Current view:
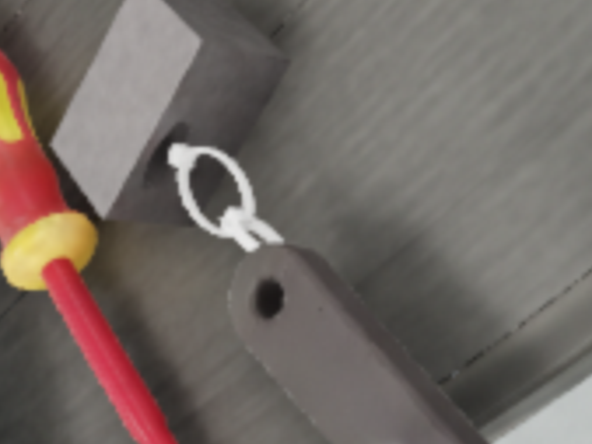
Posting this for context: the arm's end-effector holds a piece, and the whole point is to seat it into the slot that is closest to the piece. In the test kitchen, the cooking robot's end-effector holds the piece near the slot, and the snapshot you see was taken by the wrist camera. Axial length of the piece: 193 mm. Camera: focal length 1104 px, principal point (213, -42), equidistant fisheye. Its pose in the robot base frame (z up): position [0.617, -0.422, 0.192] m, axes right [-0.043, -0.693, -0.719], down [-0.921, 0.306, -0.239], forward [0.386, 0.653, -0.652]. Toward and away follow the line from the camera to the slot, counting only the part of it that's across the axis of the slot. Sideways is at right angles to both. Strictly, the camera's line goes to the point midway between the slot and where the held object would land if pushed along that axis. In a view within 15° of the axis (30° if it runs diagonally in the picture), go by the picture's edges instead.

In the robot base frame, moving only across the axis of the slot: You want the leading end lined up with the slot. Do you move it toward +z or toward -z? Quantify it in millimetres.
-z, 0.3 mm
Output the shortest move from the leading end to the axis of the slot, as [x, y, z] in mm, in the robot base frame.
[-2.3, 2.4, -0.3]
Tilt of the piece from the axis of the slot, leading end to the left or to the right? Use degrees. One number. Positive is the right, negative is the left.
-1
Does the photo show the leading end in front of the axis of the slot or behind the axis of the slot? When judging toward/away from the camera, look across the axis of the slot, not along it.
In front
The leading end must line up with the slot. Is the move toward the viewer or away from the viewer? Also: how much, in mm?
Away, 2.0 mm
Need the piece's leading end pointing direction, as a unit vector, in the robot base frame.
[0.71, 0.70, 0.00]
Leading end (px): (174, 146)
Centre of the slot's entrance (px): (166, 155)
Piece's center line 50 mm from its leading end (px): (307, 294)
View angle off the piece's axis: 48°
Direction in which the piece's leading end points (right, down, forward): [-0.51, -0.44, 0.74]
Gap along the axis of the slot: 1.3 mm
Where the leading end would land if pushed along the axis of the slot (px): (172, 143)
